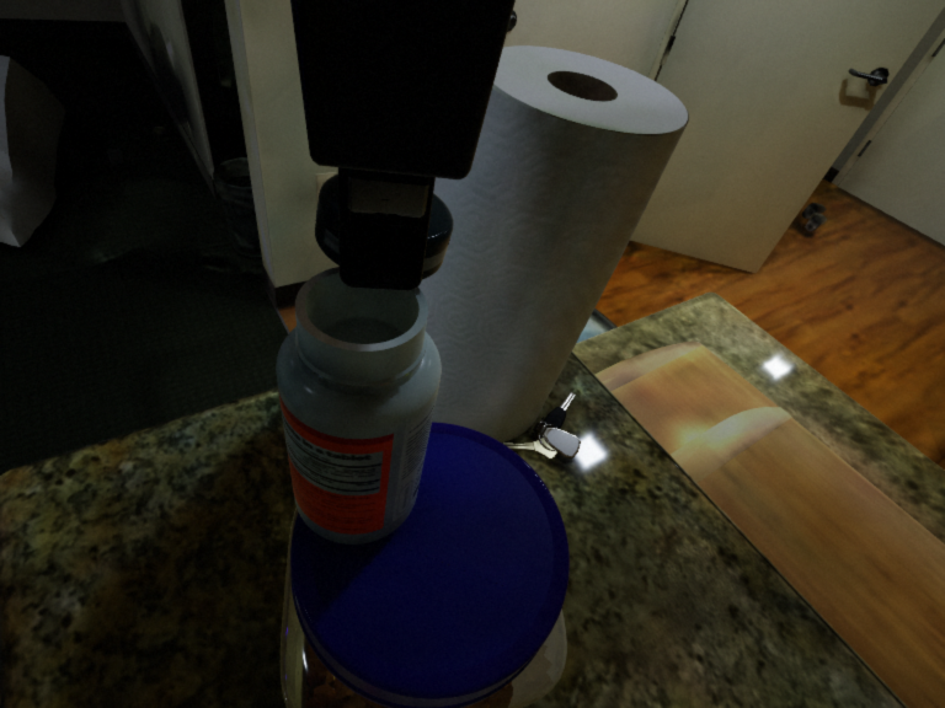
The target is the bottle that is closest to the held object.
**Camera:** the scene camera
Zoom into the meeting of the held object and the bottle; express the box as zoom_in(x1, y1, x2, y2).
zoom_in(190, 150, 490, 450)
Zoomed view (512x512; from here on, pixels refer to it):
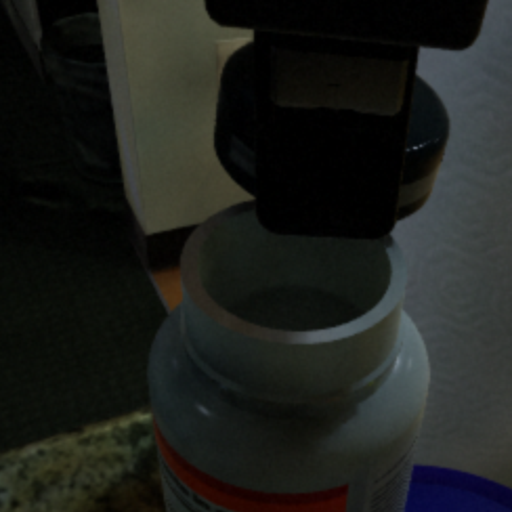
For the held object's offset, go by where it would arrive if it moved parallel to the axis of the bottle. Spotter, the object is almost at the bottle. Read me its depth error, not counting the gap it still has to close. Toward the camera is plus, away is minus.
-23 mm
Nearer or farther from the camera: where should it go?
nearer
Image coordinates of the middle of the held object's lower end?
(326, 159)
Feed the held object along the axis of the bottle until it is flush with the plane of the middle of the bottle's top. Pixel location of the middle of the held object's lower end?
(325, 182)
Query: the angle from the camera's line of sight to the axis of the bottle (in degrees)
49
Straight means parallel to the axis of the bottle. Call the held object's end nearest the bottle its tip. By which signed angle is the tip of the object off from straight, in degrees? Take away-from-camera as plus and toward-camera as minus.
-2°
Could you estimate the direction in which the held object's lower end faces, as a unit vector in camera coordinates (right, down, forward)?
[-0.30, 0.69, 0.66]
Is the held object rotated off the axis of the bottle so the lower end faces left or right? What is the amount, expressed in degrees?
8° left
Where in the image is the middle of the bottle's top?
(296, 263)
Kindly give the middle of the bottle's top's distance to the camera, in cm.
14.5 cm
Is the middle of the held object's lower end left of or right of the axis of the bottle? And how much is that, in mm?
4 mm right
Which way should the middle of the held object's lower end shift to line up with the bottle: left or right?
Left
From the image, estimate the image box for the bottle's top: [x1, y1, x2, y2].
[179, 195, 408, 344]
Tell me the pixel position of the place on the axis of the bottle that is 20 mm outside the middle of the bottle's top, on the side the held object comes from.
(299, 160)
